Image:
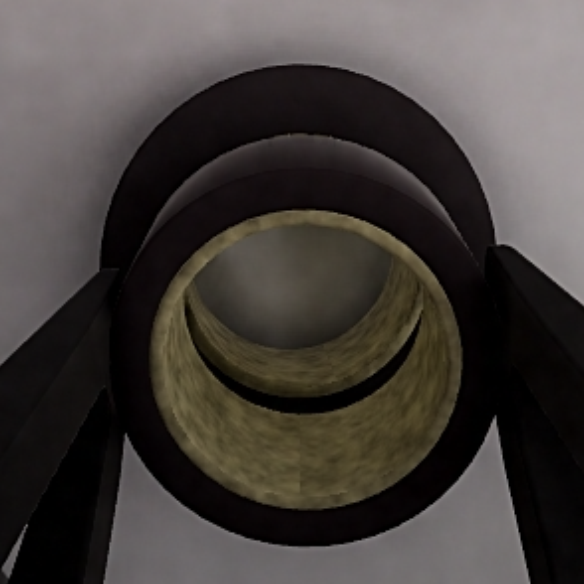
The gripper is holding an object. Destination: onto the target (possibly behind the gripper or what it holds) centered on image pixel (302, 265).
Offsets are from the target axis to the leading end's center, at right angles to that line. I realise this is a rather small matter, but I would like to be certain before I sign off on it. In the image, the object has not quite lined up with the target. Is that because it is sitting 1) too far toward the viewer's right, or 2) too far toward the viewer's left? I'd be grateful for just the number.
2

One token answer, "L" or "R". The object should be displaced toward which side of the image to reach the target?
R

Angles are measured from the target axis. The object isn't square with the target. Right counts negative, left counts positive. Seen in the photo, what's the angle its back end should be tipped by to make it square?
-5°

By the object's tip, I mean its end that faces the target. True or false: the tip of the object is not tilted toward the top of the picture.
False

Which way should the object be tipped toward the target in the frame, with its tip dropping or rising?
dropping

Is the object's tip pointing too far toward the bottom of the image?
No

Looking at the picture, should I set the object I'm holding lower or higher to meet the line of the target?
higher
